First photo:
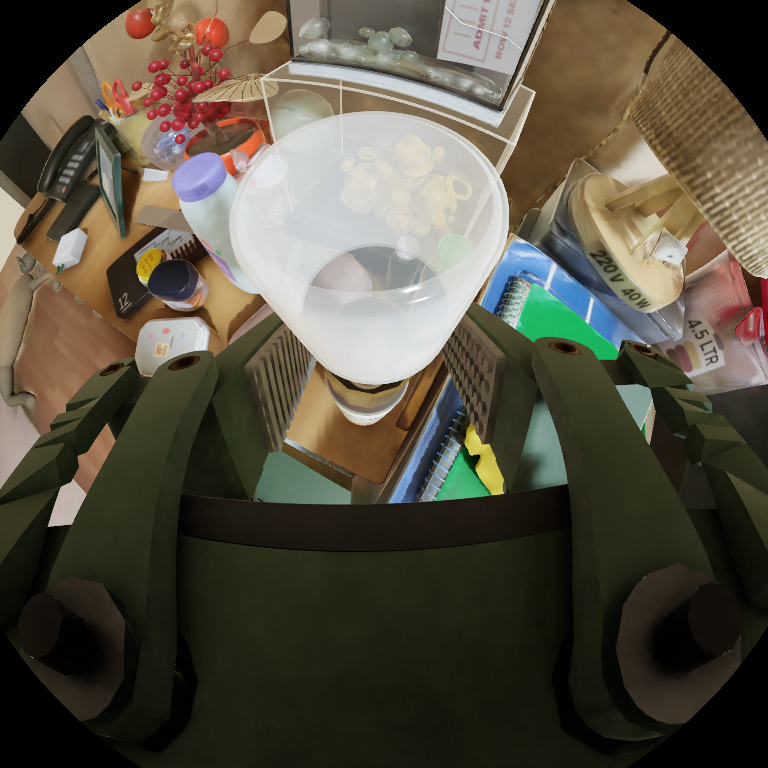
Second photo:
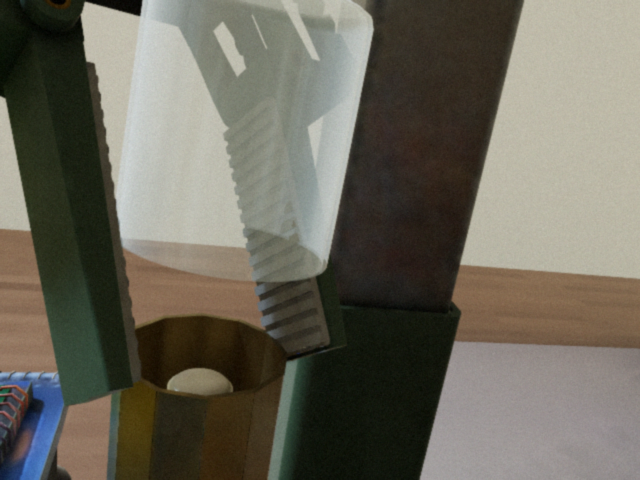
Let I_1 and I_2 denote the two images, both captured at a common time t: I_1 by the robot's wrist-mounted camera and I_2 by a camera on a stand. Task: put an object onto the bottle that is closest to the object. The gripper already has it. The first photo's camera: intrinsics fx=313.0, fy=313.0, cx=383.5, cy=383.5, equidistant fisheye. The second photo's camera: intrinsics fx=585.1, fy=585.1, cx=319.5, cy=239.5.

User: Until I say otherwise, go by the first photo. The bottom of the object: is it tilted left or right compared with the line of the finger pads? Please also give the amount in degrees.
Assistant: 0 deg
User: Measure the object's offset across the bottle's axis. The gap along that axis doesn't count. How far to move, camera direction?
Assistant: 3 mm toward the camera.
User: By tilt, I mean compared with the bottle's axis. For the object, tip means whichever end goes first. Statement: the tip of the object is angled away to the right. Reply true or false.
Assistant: true
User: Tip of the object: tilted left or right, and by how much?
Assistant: Right by 4°
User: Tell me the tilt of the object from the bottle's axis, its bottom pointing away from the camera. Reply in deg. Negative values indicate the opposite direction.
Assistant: 2
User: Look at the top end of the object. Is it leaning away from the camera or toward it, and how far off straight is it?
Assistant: Toward the camera, 2 degrees
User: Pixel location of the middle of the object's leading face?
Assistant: x=375, y=308
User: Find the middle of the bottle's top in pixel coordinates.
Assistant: x=370, y=345
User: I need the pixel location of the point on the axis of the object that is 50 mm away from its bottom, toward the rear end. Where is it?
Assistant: x=367, y=195
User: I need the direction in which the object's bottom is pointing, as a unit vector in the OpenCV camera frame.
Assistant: [0.00, 0.14, 0.99]
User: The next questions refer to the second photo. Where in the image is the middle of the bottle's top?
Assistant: x=204, y=350
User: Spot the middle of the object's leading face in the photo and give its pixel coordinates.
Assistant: x=222, y=246
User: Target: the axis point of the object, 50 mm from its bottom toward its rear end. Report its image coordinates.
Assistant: x=261, y=12
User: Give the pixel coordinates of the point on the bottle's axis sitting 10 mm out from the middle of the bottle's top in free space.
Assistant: x=208, y=312
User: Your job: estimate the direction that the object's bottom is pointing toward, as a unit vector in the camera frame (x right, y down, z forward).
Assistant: [-0.20, 0.95, 0.22]
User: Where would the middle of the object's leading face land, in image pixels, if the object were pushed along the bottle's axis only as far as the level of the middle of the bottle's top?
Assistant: x=210, y=357
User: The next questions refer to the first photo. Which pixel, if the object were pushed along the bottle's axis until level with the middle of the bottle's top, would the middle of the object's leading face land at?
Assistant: x=371, y=336
